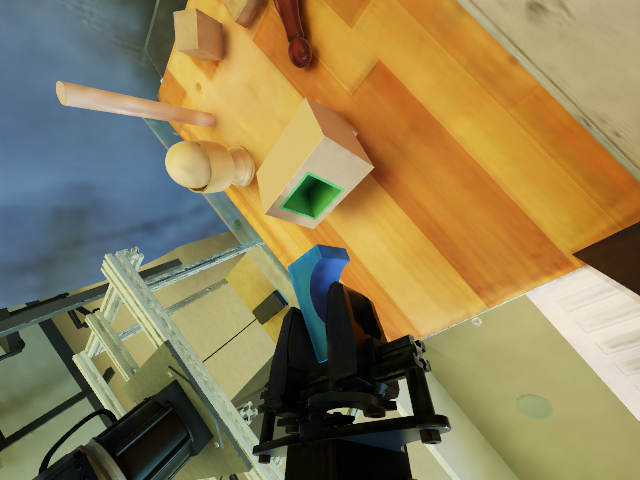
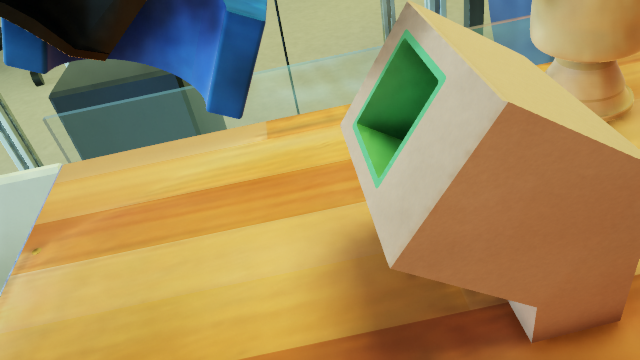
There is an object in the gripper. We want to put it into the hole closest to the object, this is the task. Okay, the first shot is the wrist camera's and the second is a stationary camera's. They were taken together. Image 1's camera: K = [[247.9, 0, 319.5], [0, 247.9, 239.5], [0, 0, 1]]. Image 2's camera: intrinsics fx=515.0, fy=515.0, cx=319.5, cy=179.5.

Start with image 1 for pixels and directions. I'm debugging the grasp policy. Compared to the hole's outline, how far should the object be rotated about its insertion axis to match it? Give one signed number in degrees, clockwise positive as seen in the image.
-4°
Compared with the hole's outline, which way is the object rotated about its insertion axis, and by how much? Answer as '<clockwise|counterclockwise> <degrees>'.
clockwise 4
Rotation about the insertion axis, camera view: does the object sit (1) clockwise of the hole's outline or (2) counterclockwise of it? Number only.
1
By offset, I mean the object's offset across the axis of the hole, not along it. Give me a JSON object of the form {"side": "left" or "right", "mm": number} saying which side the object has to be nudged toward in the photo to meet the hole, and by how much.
{"side": "right", "mm": 9.3}
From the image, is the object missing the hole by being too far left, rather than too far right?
Yes
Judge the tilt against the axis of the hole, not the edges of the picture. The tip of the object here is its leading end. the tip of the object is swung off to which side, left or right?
left
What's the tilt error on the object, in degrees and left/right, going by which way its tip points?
3° left
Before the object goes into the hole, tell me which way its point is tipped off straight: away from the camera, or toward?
Toward
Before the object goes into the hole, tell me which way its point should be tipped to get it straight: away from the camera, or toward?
Away
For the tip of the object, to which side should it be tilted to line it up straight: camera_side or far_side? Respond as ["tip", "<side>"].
["tip", "far_side"]
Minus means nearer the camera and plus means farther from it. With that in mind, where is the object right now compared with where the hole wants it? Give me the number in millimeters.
+15.4 mm
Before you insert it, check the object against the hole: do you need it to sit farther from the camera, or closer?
Closer
